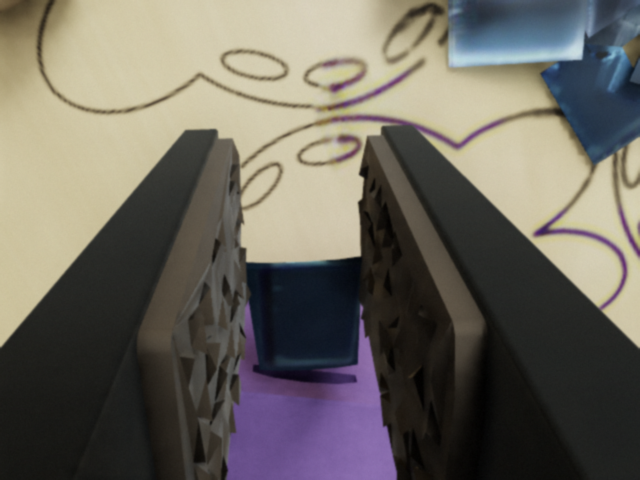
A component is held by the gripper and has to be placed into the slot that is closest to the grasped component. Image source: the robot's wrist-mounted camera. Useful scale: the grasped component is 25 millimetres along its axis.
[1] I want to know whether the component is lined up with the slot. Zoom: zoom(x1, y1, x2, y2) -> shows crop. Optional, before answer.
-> zoom(220, 160, 540, 480)
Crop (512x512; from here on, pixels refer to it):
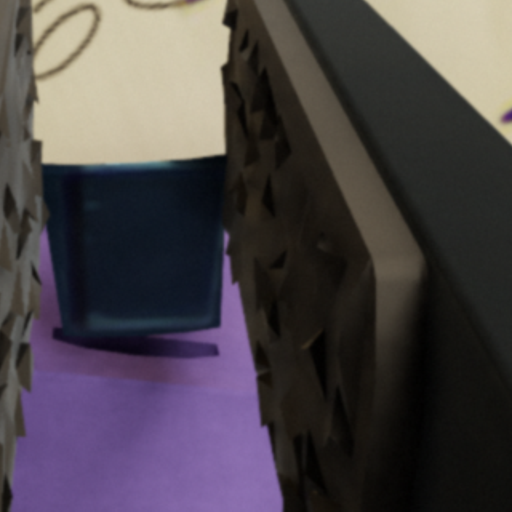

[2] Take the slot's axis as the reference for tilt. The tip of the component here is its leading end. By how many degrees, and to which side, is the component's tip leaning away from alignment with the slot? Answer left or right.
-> 8 degrees, right

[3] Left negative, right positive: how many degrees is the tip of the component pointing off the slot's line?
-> 8°

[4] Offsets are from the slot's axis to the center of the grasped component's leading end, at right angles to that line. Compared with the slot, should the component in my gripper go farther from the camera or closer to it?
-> It should go farther from the camera.

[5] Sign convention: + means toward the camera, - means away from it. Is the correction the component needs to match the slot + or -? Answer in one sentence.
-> The correction is -.

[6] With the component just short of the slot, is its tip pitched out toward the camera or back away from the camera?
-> Back away from the camera

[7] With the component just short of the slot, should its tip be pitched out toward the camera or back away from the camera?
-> Out toward the camera

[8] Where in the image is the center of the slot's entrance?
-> [136, 345]

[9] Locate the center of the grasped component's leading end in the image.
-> [142, 330]

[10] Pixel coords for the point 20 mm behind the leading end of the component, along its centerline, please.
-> [134, 199]

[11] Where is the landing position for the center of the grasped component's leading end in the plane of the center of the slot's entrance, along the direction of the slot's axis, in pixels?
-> [134, 373]
